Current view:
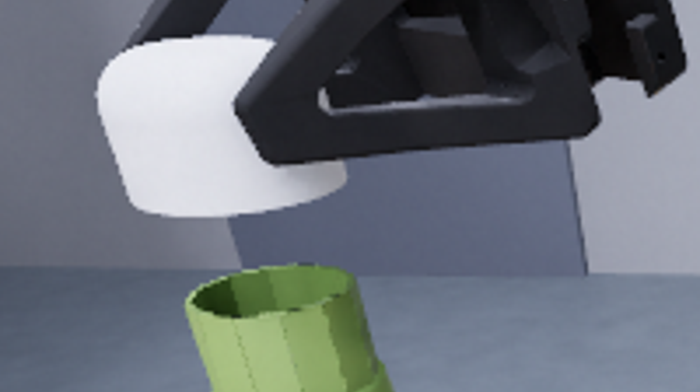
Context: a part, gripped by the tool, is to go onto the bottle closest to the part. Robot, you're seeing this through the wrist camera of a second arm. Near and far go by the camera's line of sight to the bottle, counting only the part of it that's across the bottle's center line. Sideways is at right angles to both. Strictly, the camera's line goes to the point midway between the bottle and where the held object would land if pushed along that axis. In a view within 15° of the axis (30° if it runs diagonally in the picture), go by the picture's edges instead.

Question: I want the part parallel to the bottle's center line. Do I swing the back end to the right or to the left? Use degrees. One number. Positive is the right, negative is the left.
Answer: +0.1

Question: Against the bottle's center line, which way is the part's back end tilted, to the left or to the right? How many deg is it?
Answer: Left, 0.1 degrees

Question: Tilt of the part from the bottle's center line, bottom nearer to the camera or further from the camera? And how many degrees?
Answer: 0.0 degrees

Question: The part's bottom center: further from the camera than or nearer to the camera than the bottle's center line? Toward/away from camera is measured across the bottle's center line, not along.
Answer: Nearer

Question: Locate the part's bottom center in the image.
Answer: (243, 187)

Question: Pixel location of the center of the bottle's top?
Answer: (272, 289)

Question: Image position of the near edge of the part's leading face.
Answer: (250, 212)

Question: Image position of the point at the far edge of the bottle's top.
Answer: (265, 267)

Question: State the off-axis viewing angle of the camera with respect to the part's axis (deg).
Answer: 76.3 degrees

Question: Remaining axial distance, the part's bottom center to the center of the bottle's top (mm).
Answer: 27 mm

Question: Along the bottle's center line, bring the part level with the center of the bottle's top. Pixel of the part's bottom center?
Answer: (277, 300)

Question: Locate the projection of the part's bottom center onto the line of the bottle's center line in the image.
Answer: (238, 179)
